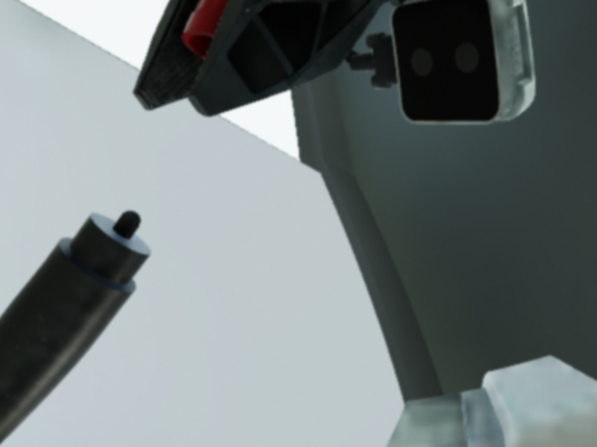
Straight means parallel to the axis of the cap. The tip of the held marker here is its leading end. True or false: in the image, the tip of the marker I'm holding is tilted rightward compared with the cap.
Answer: True
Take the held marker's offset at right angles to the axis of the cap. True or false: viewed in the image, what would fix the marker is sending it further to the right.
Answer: True
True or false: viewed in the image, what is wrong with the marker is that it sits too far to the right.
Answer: False
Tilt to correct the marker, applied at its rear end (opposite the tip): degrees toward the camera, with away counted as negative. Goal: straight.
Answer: 7°
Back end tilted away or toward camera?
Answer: away
